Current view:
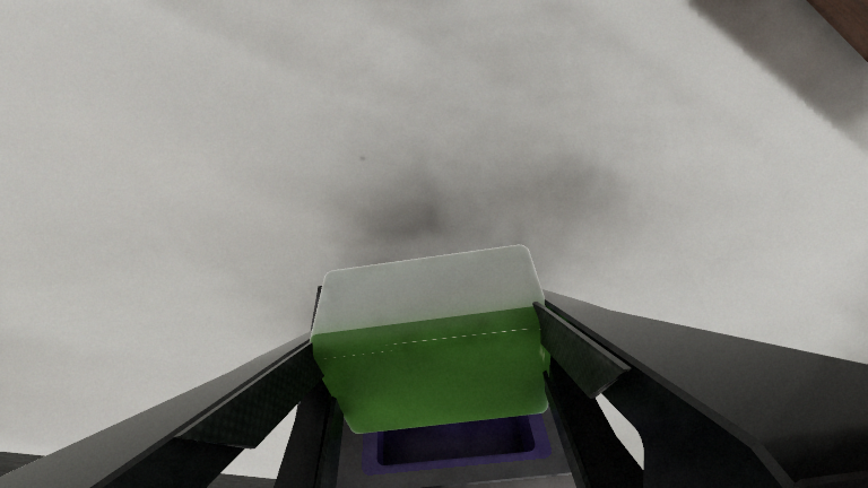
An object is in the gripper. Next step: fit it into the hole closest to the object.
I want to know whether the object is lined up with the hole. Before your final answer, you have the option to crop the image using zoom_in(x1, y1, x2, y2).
zoom_in(260, 188, 560, 488)
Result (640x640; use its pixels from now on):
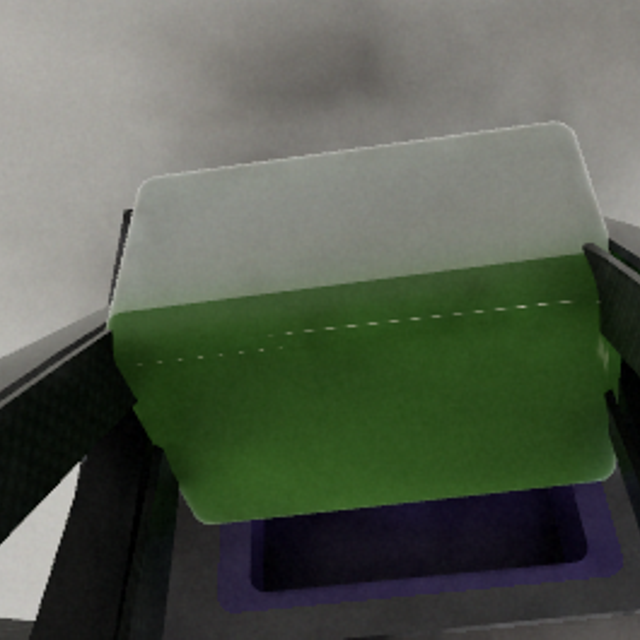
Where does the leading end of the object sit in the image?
(397, 414)
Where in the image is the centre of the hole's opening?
(411, 491)
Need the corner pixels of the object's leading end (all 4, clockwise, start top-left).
(217, 356), (571, 312), (617, 485), (197, 532)
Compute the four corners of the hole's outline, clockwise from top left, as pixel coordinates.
(252, 429), (550, 403), (591, 560), (249, 593)
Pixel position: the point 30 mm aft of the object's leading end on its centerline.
(363, 267)
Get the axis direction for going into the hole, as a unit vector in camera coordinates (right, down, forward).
[0.03, 0.75, 0.66]
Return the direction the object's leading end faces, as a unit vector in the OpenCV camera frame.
[0.15, 0.76, 0.64]
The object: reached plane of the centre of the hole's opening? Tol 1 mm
no
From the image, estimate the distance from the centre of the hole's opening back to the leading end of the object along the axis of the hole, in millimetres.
36.9 mm
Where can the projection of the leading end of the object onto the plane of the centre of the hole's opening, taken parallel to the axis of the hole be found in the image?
(399, 537)
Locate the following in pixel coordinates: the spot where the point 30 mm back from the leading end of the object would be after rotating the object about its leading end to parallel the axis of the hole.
(395, 270)
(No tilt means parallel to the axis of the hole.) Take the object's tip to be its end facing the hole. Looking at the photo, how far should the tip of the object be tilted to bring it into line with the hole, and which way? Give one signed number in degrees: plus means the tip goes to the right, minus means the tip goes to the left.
-7°
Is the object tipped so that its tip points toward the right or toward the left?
Its tip points toward the right.
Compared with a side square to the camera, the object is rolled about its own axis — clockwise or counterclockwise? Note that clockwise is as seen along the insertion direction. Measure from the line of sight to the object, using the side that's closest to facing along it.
clockwise
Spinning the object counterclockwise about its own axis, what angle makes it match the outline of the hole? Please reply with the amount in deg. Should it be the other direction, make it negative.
+2
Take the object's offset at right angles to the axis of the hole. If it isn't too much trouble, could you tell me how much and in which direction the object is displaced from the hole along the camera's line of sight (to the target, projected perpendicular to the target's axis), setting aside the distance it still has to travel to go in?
7.7 mm toward the camera
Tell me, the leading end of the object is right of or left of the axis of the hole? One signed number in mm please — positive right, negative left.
-2.0
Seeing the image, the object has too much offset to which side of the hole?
The left
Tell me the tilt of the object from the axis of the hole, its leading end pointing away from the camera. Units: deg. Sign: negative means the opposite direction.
-1
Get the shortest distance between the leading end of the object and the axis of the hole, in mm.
7.9 mm
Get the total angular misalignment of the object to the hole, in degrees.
7°
